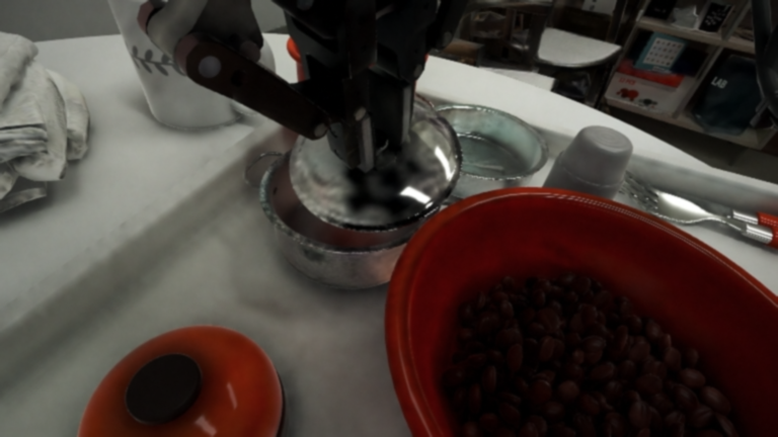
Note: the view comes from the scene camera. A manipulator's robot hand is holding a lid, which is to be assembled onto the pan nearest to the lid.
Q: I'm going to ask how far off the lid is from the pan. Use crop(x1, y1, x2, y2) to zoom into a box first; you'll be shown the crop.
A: crop(180, 0, 540, 360)
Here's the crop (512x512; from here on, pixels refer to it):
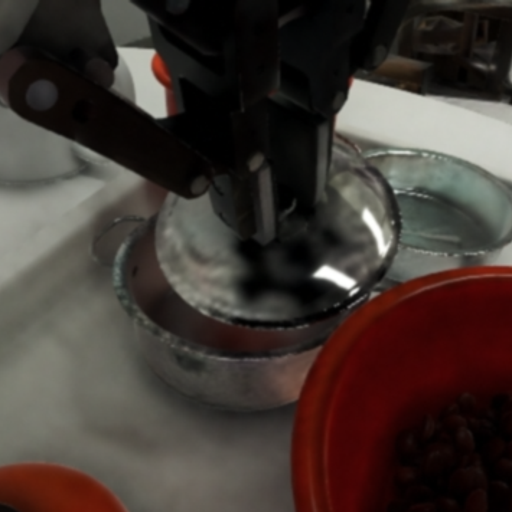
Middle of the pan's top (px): (245, 263)
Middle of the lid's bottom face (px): (277, 222)
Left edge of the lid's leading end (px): (156, 226)
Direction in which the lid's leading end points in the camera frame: [0.06, 0.50, 0.87]
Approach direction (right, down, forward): [-0.09, 0.72, 0.69]
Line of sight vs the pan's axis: 51°
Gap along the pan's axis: 18.4 mm
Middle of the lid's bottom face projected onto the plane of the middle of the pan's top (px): (274, 261)
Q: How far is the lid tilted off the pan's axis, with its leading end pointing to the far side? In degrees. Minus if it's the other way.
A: 16
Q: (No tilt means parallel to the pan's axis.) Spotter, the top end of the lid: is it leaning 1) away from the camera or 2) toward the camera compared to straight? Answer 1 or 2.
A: 2
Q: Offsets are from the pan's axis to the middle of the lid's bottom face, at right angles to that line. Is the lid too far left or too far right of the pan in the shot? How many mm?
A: Right, 11.1 mm
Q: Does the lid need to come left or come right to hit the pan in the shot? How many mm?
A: Left, 11.1 mm
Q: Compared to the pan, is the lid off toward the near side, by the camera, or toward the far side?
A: Toward the far side, 2.3 mm.
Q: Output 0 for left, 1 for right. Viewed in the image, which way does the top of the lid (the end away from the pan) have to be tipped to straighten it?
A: 1
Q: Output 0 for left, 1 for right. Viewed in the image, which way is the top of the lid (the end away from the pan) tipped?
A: 0
